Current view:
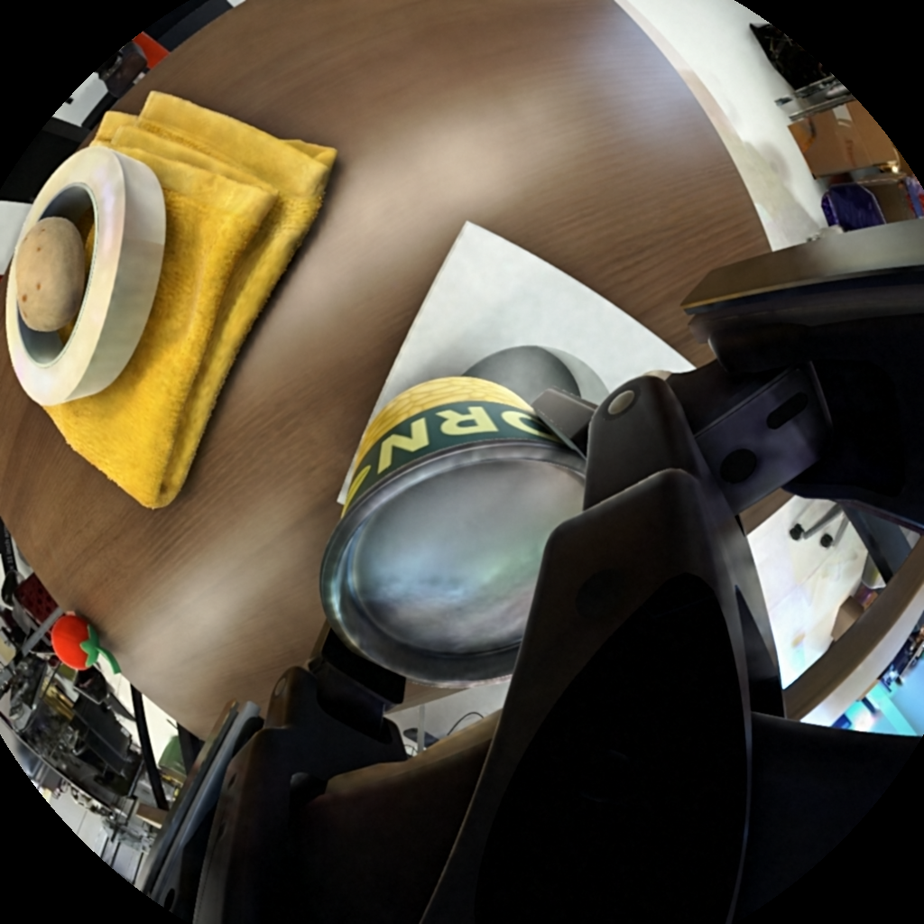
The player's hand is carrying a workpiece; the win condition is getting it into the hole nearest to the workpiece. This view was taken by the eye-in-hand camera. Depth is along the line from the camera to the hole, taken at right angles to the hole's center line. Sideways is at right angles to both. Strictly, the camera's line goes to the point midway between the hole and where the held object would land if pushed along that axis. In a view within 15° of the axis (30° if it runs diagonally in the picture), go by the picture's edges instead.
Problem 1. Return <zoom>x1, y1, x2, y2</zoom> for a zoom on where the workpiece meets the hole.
<zoom>200, 270, 720, 790</zoom>
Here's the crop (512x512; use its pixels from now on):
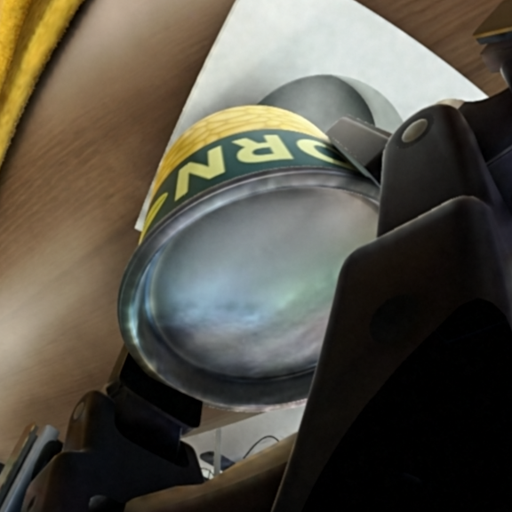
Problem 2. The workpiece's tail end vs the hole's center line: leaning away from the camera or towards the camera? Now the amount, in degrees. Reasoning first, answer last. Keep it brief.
If it were straight, the workpiece would be seen about 23° from end-on
It's seen about 28° from end-on
Its tail end leans 28 - 23 = 5° away from the camera, so its leading end points towards the camera
Answer: away, 5°
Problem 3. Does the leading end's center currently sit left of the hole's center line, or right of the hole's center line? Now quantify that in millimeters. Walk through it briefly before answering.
Leading end at (251, 201), hole at (325, 170)
Gap along the axis ≈ 3.6 mm
Pushed straight in, it lands at (251, 196)
Its miss has a component of 79.0 px left
Scale that way ≈ 3.0 px/mm
Offset = 79.0 / 3.0 = 26.3 mm
Answer: left, 26.3 mm
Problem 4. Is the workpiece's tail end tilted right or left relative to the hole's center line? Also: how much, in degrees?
right, 2°
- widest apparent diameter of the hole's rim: 187 px
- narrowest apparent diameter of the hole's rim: 173 px
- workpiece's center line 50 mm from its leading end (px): (282, 306)
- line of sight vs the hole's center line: 23°
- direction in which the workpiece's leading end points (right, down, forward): [-0.14, -0.42, 0.90]
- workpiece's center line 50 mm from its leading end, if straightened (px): (264, 294)
